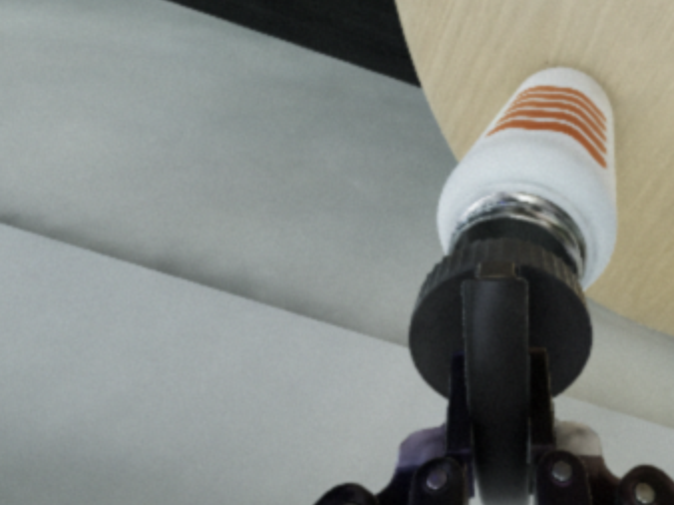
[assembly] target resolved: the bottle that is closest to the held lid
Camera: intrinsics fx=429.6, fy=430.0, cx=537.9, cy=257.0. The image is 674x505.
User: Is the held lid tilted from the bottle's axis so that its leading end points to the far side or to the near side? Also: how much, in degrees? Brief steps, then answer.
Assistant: Leading end at (502, 314)
50 mm back along its center line: (501, 404)
If it were straight, that would be at (470, 417)
The difference has a component of 17.6 px to the near side
At about 2.0 px/mm, that's 17.6 / 2.0 = 8.8 mm
Its tail end leans asin(8.8 / 50) = 10° that way, so its leading end points to the far side
Answer: 10° to the far side
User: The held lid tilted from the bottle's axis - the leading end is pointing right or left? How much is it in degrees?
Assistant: 9° left
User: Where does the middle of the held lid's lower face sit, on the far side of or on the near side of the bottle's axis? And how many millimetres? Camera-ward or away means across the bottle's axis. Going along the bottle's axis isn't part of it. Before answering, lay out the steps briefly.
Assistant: Leading end at (502, 314), bottle at (511, 273)
Gap along the axis ≈ 16.2 mm
Pushed straight on, it lands at (509, 290)
Its miss has a component of 15.9 px to the far side
Scale that way ≈ 1.81 px/mm
Offset = 15.9 / 1.81 = 8.8 mm
Answer: 8.8 mm to the far side
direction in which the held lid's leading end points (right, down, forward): [-0.07, -0.44, 0.90]
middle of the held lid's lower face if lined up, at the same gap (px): (504, 297)
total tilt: 14°
